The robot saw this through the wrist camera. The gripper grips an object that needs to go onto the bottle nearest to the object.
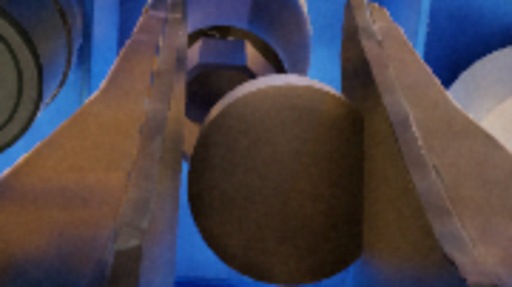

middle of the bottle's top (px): x=220, y=118
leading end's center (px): x=283, y=164
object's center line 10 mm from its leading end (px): x=286, y=175
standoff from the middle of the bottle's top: 24 mm
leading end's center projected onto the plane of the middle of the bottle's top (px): x=278, y=111
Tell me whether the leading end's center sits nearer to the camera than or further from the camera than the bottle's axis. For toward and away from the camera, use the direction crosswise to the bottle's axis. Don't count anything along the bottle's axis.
nearer
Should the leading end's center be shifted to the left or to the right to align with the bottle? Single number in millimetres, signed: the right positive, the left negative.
-10
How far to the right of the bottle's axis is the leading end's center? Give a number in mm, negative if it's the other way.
+10
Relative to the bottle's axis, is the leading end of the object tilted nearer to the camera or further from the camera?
further
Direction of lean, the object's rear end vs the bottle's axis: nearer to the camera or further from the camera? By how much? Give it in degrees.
13° nearer
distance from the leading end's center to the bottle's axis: 10 mm
